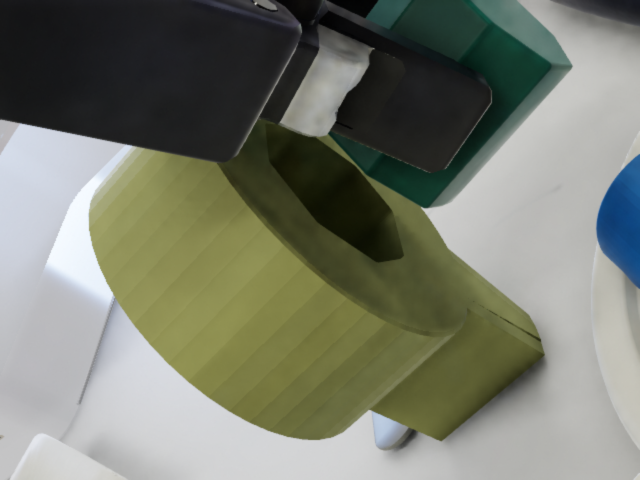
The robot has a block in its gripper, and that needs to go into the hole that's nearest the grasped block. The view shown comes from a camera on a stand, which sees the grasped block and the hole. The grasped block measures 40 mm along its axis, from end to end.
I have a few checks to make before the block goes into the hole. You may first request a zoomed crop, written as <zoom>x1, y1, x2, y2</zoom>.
<zoom>200, 0, 570, 370</zoom>
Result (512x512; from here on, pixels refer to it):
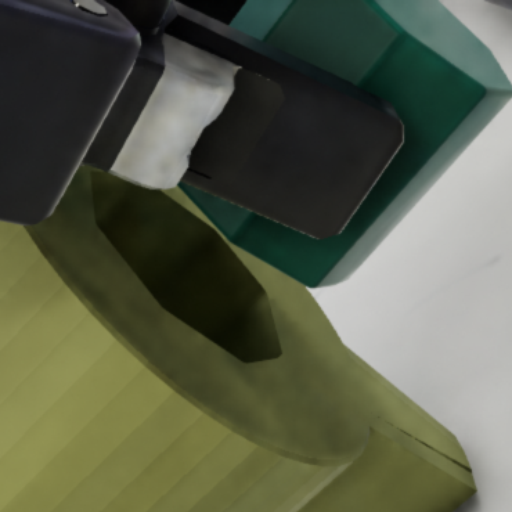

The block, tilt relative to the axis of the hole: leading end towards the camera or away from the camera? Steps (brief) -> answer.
If it were straight, the block would be seen about 74° from end-on
It's seen about 71° from end-on
Its tail end leans 74 - 71 = 3° towards the camera, so its leading end points away from the camera
Answer: Away

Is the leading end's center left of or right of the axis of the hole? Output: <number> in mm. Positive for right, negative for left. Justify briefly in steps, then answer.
Leading end at [252, 206], hole at [190, 264]
Gap along the axis ≈ 14.4 mm
Pushed straight in, it lands at [192, 267]
Its miss has a component of 3.4 px right
Scale that way ≈ 6.15 px/mm
Offset = 3.4 / 6.15 = 0.6 mm
Answer: +0.6

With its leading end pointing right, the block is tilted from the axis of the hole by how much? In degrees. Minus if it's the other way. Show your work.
Leading end at [252, 206]
30 mm back along its center line: [374, 60]
If it were straight, that would be at [387, 70]
The difference has a component of 16.2 px left
At about 6.63 px/mm, that's 16.2 / 6.63 = 2.4 mm
Its tail end leans asin(2.4 / 30) = 5° that way, so its leading end points right
Answer: +5

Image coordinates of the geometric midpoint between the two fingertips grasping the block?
[352, 117]

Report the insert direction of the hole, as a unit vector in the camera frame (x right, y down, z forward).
[-0.65, 0.65, 0.38]

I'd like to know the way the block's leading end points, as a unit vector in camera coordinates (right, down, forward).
[-0.58, 0.70, 0.42]

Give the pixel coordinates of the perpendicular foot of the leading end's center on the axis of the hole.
[250, 204]
